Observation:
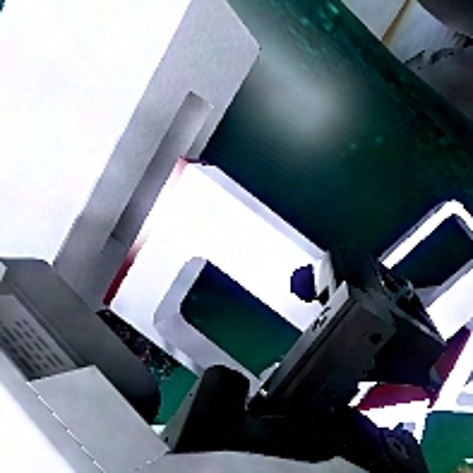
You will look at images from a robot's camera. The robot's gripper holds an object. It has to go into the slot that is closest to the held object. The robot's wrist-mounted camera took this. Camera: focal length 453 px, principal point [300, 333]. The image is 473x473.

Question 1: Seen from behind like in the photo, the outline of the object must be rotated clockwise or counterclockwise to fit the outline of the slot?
clockwise

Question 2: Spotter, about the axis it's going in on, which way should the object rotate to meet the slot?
Clockwise

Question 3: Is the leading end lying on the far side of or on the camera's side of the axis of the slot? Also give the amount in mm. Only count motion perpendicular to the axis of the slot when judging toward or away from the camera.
far side, 1 mm

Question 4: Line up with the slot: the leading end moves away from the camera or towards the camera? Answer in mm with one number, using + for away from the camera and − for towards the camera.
-1

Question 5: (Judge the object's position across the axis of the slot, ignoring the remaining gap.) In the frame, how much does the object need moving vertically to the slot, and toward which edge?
17 mm, toward the top edge

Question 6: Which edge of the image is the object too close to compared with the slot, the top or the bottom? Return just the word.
bottom

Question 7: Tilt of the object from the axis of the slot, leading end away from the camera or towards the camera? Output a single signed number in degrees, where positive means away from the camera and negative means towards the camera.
1

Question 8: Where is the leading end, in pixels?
[152, 232]

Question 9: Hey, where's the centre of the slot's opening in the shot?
[156, 180]

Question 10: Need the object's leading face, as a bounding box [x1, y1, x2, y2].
[101, 156, 204, 302]

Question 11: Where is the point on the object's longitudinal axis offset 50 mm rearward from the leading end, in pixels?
[254, 313]

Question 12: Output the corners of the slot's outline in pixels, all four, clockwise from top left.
[189, 89], [213, 105], [130, 251], [98, 255]

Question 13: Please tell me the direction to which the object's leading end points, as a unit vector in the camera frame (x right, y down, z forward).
[-0.78, -0.62, 0.01]

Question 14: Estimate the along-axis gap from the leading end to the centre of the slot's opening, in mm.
10 mm

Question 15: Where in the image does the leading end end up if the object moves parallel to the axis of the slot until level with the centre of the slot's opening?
[131, 216]
